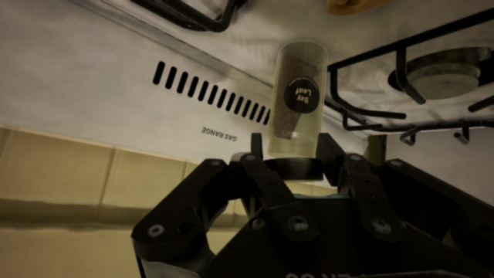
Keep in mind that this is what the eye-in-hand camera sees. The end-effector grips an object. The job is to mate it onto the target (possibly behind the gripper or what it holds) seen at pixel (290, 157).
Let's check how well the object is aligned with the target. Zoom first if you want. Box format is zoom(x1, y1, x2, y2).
zoom(240, 90, 360, 210)
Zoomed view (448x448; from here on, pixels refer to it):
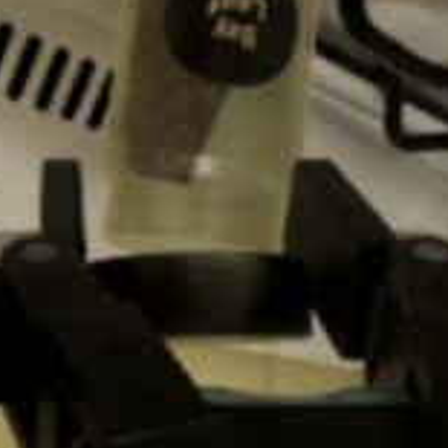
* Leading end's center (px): (186, 266)
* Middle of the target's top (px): (190, 251)
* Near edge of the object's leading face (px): (187, 250)
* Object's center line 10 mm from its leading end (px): (189, 320)
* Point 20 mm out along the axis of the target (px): (179, 346)
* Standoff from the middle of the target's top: 5 mm
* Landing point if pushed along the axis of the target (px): (189, 239)

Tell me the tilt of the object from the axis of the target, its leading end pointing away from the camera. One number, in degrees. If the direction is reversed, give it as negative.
+1

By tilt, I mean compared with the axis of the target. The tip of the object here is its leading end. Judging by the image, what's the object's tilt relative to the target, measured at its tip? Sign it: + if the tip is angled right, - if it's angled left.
-10°

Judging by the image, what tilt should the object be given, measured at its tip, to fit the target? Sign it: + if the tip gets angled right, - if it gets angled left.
10°

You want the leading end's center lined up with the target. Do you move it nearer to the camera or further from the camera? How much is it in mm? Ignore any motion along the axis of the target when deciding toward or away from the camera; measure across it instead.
Can't tell exactly from this view: probably between 15 mm further and 35 mm further. A closer look or another angle would help.
